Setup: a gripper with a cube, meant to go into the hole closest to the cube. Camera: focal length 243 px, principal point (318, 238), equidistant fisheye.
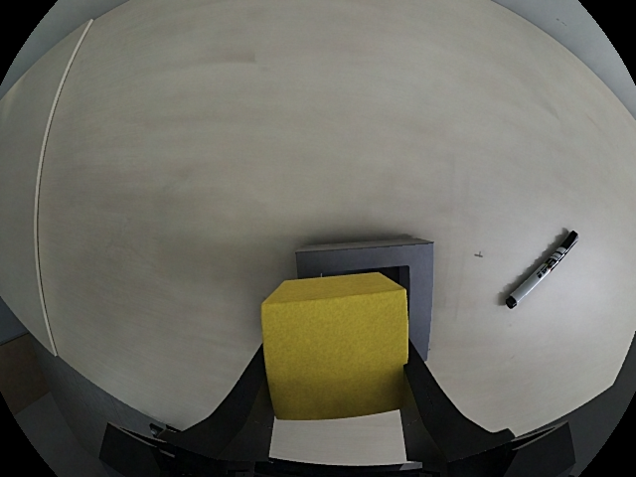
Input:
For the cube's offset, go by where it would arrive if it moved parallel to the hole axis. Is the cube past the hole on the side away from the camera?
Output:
No

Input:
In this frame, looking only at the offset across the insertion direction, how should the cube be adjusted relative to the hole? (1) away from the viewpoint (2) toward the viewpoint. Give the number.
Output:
1

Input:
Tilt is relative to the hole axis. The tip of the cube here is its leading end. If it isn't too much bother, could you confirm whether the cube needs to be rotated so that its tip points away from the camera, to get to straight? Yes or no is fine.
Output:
No

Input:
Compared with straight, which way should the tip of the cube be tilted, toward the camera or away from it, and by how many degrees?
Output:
Toward the camera, 5.2°

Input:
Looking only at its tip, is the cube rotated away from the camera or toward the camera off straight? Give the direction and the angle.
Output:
Away from the camera, 5.2°

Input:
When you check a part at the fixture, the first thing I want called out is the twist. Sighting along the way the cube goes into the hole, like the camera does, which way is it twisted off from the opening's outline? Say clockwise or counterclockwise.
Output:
counterclockwise

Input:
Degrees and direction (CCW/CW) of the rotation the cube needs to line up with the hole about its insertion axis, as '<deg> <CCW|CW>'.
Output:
1.5 CW

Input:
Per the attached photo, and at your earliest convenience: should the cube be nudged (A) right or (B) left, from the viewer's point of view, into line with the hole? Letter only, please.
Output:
A

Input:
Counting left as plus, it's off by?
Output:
23.0 mm

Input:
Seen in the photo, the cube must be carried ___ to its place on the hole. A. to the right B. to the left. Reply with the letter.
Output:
A
